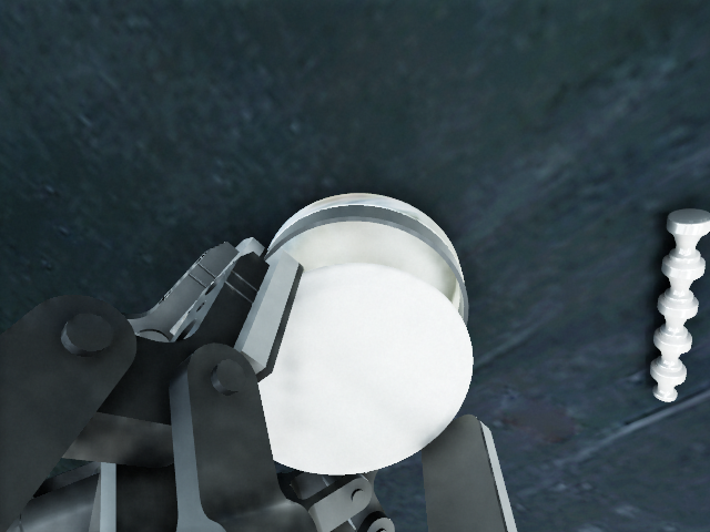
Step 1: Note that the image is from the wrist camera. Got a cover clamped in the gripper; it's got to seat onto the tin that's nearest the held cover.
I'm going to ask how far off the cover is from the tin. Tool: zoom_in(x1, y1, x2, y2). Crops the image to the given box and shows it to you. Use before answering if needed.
zoom_in(180, 130, 570, 520)
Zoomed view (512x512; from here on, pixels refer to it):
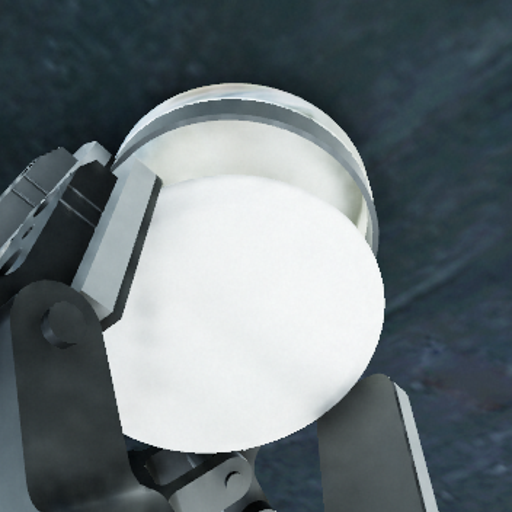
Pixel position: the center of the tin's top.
(233, 245)
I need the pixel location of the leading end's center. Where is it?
(223, 324)
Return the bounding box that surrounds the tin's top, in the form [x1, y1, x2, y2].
[95, 113, 377, 344]
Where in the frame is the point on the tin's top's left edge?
(92, 228)
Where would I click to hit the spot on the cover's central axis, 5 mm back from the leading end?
(226, 338)
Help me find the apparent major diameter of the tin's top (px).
285 px
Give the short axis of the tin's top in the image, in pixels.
228 px
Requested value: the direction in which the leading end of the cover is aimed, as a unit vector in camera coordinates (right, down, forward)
[-0.12, -0.37, 0.92]
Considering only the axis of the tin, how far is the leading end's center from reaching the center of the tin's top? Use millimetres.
22.4 mm
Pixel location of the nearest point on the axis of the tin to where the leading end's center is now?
(226, 307)
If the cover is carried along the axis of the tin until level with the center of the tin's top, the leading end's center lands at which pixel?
(231, 260)
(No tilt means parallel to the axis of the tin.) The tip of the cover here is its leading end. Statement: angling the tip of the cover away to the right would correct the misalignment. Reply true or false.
true
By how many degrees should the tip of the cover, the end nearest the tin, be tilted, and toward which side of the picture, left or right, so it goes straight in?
10° to the right
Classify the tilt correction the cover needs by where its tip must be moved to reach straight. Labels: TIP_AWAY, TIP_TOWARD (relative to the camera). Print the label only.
TIP_TOWARD
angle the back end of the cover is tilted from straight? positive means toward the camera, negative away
+10°
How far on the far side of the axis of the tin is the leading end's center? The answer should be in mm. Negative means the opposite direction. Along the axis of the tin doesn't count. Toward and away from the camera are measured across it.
5.2
